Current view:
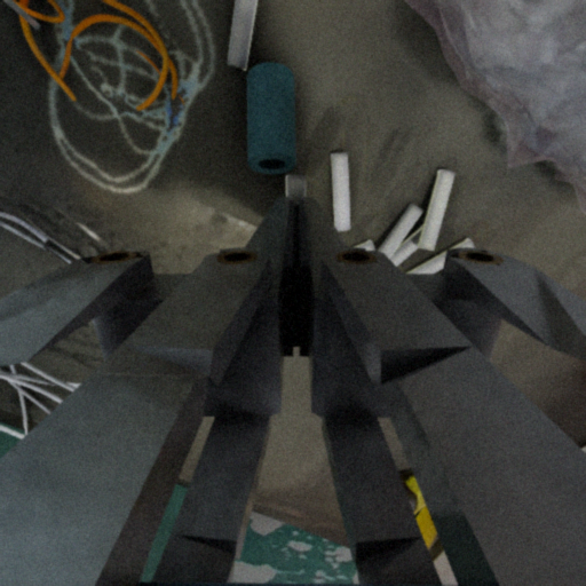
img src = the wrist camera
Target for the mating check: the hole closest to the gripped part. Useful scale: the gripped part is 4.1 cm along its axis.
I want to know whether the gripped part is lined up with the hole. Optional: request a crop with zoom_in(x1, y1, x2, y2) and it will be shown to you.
zoom_in(230, 110, 370, 250)
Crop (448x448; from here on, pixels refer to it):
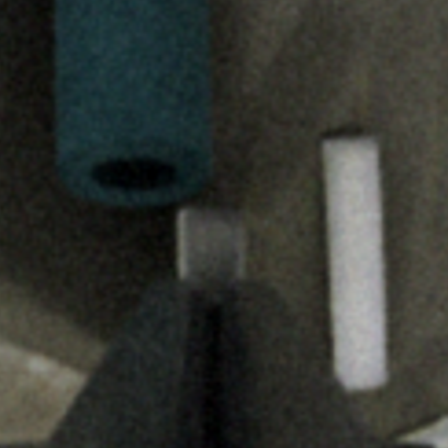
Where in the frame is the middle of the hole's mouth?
[135, 175]
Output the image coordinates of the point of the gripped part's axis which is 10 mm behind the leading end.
[211, 294]
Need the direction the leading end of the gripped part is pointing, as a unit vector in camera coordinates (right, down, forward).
[-0.01, -0.96, -0.28]
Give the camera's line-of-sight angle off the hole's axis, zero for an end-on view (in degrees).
66
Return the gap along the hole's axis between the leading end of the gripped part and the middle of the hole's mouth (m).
0.0035
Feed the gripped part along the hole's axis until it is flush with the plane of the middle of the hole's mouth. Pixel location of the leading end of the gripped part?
[210, 179]
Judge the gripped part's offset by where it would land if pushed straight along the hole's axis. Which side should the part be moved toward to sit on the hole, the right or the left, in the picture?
left
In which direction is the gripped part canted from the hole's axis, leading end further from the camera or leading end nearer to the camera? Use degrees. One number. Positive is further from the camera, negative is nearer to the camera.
-20
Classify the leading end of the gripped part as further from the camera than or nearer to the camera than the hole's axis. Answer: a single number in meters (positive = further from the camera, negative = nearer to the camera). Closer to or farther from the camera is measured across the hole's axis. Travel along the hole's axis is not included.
0.0015
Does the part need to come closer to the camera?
Yes.
